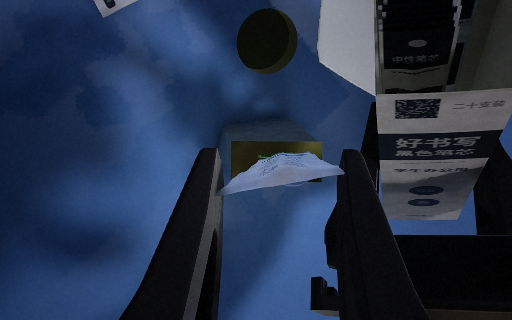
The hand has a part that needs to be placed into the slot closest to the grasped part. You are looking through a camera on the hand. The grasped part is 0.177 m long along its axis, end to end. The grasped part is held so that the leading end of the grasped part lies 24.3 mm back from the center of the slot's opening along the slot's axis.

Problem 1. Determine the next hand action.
It's lined up and straight, so slide it straight in.
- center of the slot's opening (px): [284, 155]
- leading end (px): [284, 155]
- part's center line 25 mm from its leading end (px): [284, 157]
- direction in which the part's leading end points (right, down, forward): [0.06, -0.04, 1.00]
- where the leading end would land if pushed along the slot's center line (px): [283, 154]
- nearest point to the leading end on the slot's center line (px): [285, 156]
